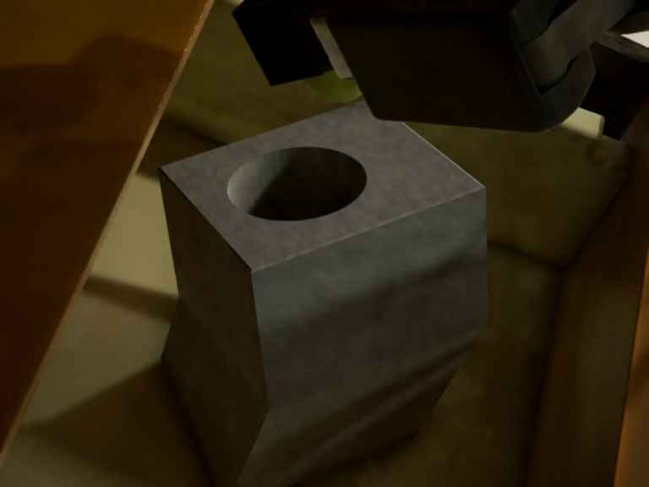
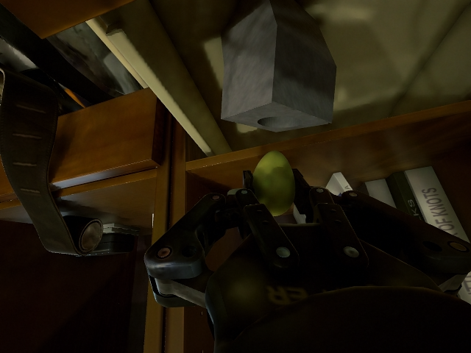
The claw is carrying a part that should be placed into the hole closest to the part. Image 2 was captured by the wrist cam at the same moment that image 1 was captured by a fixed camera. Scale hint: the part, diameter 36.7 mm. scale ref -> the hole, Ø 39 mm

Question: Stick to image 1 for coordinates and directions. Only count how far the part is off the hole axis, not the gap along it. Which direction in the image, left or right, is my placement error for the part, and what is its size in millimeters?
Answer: Right, 14.4 mm

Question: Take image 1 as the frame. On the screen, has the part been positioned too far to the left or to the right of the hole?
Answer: It has been positioned too far to the right.

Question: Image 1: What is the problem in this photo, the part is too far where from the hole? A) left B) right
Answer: B

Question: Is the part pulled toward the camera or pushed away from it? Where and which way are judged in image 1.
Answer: pulled
